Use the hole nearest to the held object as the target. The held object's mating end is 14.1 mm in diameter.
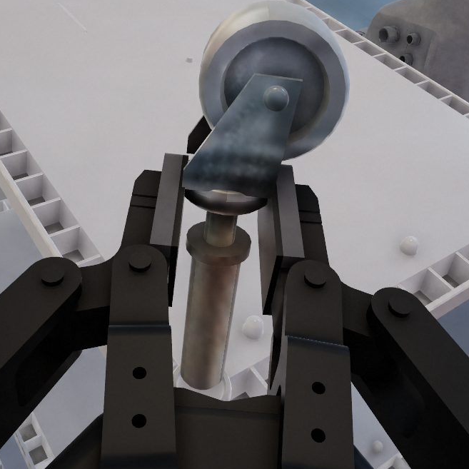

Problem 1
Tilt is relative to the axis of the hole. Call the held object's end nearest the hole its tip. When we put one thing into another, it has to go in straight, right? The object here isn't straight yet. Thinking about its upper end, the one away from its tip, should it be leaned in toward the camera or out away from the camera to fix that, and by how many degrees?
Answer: In toward the camera, 14 degrees.
